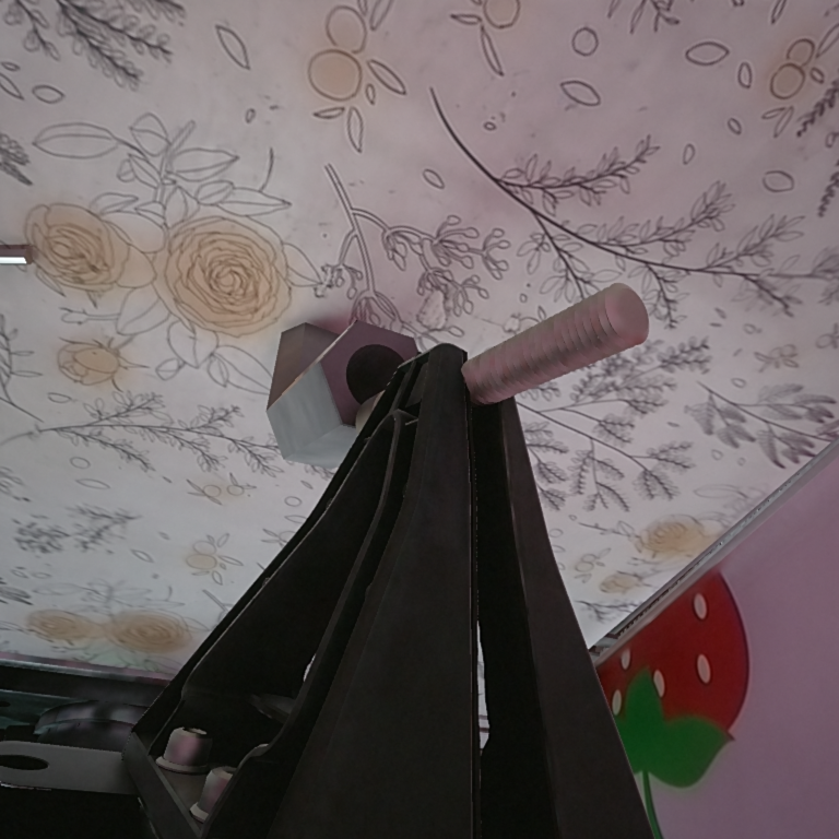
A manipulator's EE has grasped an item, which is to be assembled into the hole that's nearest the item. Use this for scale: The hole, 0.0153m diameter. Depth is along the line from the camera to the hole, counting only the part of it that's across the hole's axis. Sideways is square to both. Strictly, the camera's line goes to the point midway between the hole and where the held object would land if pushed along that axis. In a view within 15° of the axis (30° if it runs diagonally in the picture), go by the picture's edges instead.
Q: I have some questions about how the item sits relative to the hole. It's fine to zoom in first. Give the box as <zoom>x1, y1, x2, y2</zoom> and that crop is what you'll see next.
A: <zoom>290, 290, 550, 550</zoom>
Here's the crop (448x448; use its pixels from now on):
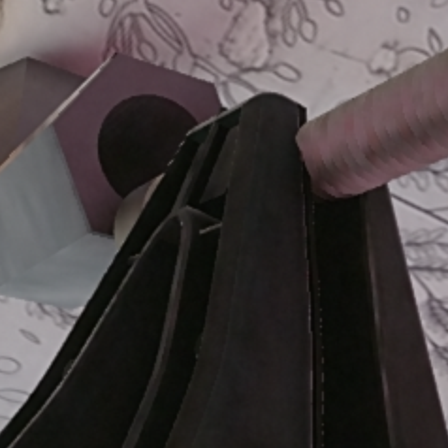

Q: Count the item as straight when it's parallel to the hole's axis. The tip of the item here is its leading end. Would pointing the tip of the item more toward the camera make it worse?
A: Yes

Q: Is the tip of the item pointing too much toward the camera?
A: Yes

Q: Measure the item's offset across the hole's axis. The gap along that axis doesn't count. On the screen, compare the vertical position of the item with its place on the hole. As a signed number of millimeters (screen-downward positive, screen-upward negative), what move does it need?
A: -9.2 mm

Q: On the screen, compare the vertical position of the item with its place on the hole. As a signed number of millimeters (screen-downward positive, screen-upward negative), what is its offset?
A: +9.2 mm

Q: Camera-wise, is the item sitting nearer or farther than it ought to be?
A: nearer

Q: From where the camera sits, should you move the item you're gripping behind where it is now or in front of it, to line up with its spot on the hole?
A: Behind
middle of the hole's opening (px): (155, 153)
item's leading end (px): (160, 237)
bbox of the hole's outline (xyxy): [97, 94, 210, 213]
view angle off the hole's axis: 29°
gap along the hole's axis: 1.1 mm
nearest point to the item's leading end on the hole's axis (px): (159, 150)
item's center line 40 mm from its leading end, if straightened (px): (346, 144)
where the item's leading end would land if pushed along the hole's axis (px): (156, 239)
